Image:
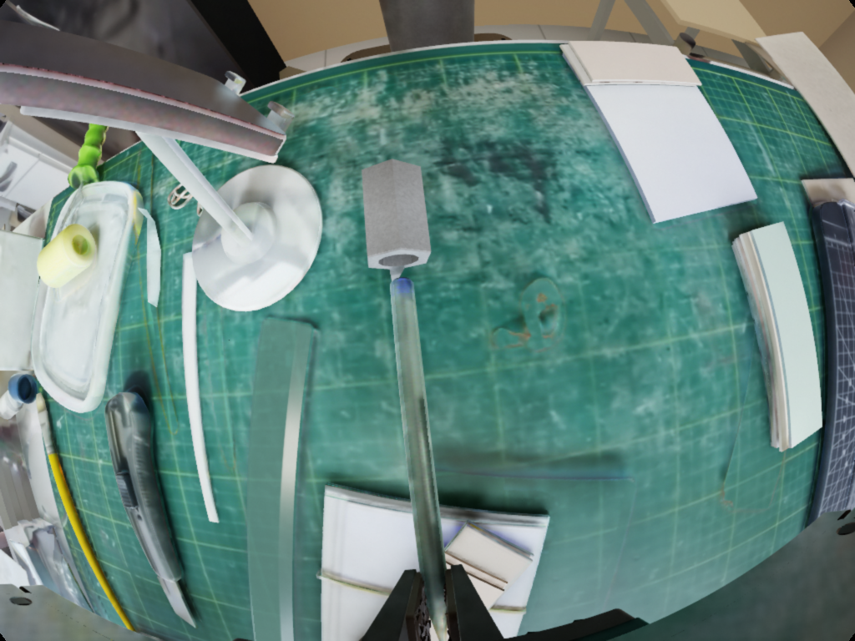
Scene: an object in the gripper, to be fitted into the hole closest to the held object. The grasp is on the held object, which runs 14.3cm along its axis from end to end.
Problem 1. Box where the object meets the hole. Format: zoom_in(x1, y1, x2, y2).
zoom_in(310, 220, 440, 350)
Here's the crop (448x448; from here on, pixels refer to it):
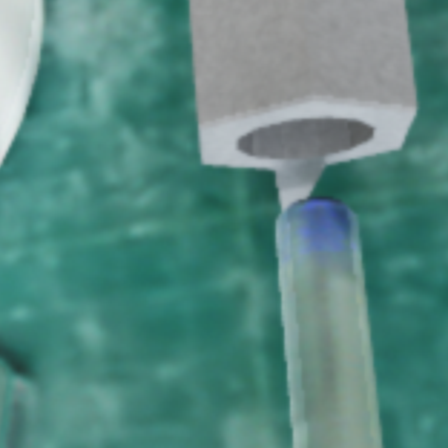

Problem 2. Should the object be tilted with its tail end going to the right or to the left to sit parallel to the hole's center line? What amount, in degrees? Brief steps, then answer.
Leading end at [315, 211]
20 mm back along its center line: [331, 376]
If it were straight, that would be at [333, 385]
The difference has a component of 1.2 px to the left
At about 9.02 px/mm, that's 1.2 / 9.02 = 0.1 mm
Its tail end leans asin(0.1 / 20) = 0° that way
Answer: 0°

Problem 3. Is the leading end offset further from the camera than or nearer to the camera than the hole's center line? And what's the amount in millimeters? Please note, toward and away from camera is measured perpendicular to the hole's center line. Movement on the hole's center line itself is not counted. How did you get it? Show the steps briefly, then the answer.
Leading end at [315, 211], hole at [305, 139]
Gap along the axis ≈ 5.8 mm
Pushed straight in, it lands at [310, 163]
Its miss has a component of 24.4 px further from the camera
Scale that way ≈ 2.46 px/mm
Offset = 24.4 / 2.46 = 9.9 mm
Answer: Further, 9.9 mm

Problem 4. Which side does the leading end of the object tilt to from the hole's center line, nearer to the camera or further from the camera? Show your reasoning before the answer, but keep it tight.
If it were straight, the object would be seen about 77° from end-on
It's seen about 63° from end-on
Its tail end leans 77 - 63 = 14° nearer to the camera, so its leading end points further from the camera
Answer: Further
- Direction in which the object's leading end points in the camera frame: [-0.11, -0.93, 0.35]
